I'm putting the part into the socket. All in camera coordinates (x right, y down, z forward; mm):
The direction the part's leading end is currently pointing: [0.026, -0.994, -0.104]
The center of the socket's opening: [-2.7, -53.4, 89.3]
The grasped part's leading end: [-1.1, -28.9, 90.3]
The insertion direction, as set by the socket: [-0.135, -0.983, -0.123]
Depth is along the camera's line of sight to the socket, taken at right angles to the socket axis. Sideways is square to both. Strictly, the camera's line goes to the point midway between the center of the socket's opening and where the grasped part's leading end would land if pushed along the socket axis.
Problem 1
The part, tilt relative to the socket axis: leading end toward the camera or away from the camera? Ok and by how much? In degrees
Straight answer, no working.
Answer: Away, 1 deg

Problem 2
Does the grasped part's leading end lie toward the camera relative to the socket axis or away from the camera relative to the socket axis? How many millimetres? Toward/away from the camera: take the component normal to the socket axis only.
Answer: Toward, 2 mm

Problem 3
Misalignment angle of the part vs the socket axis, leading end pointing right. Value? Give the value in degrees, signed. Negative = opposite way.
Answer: 9

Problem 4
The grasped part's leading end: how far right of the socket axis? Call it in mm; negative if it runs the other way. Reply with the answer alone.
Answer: -2
